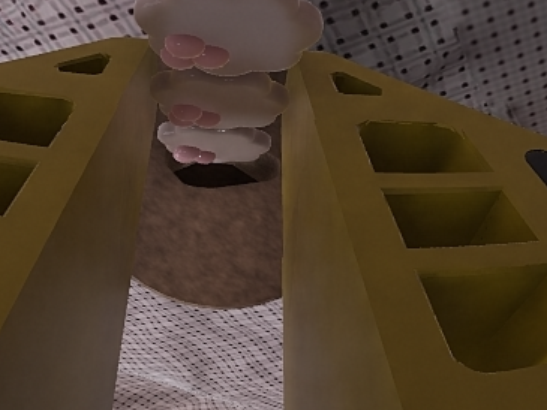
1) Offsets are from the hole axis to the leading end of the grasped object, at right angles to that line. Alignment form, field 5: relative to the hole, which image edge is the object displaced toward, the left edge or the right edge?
Left edge

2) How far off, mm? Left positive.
2.2 mm

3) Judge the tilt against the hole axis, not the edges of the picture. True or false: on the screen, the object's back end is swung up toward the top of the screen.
True

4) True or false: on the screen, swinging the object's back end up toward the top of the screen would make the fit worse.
True

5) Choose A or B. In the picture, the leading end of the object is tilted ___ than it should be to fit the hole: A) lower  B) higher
A
